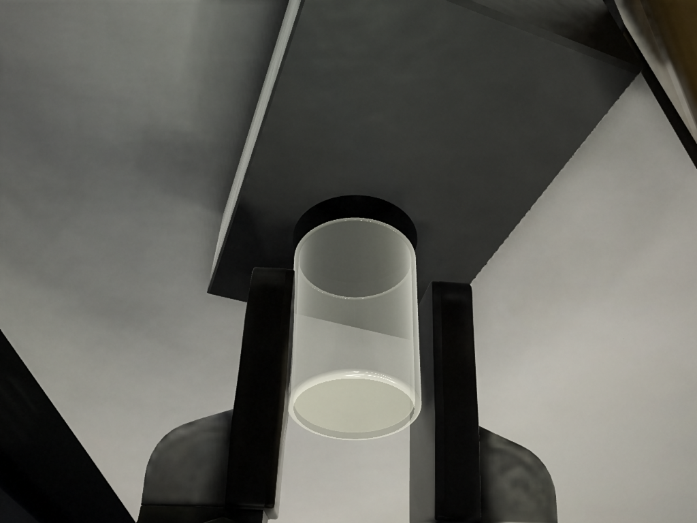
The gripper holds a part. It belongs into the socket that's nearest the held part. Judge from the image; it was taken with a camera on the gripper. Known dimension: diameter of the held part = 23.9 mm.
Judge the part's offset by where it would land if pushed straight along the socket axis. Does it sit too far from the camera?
Yes.
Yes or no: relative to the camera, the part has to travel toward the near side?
Yes
